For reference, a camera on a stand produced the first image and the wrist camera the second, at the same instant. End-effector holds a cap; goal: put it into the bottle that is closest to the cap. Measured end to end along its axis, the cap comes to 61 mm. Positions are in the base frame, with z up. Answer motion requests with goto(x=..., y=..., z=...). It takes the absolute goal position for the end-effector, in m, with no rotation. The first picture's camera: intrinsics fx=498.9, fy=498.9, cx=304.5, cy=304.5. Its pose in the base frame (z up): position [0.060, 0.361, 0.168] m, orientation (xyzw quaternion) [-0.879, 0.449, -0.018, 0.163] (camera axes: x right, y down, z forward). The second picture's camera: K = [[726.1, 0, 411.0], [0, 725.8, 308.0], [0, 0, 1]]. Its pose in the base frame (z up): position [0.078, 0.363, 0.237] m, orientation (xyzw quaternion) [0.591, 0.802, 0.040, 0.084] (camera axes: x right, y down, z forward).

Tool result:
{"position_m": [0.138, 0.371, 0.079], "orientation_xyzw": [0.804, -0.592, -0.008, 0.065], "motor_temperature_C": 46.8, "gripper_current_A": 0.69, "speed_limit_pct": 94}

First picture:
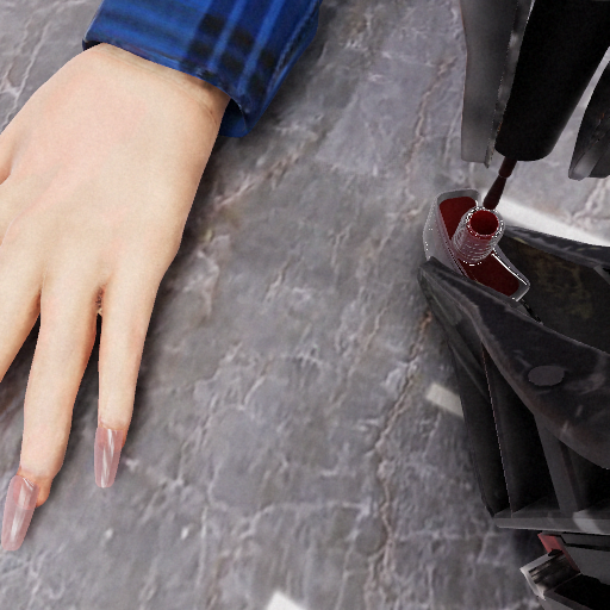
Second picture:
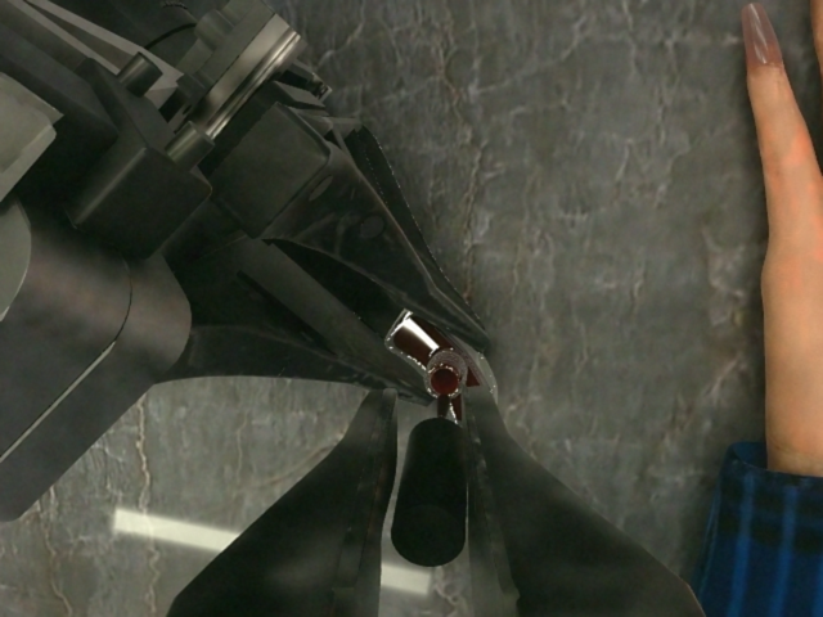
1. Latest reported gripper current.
0.69 A
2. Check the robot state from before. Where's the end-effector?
[0.138, 0.371, 0.079]
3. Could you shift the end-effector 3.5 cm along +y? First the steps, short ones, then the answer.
Now at [0.138, 0.371, 0.079]
Move by [0.000, 0.035, 0.000]
x: 0.138 + 0.000 = 0.138
y: 0.371 + 0.035 = 0.406
z: 0.079 + 0.000 = 0.079
=> goto(x=0.138, y=0.406, z=0.079)
